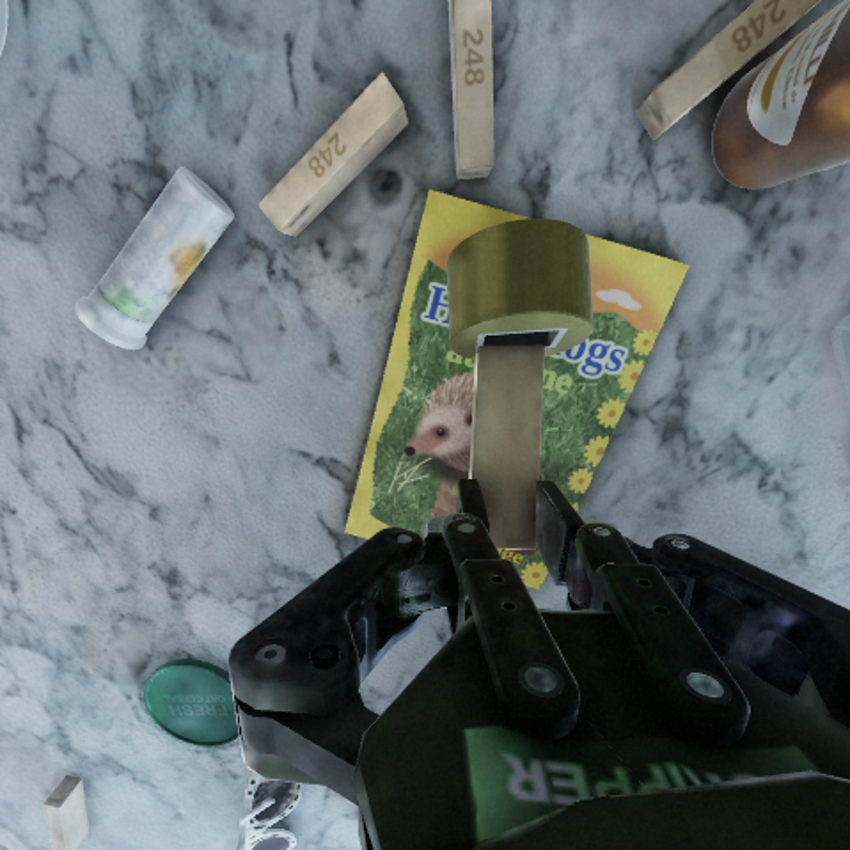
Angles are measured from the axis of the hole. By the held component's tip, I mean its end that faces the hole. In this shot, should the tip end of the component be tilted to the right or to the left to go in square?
It should be tilted to the left.

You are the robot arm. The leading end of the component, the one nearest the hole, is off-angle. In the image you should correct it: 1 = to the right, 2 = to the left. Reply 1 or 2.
2

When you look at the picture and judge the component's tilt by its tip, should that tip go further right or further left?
The tip should go further left.

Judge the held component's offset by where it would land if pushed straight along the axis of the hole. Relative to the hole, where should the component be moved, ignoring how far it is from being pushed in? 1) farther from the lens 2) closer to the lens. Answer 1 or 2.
2

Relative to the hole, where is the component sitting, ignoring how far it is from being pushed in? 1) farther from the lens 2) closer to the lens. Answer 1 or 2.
1

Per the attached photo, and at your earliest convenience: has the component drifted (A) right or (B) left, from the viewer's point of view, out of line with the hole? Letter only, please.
B
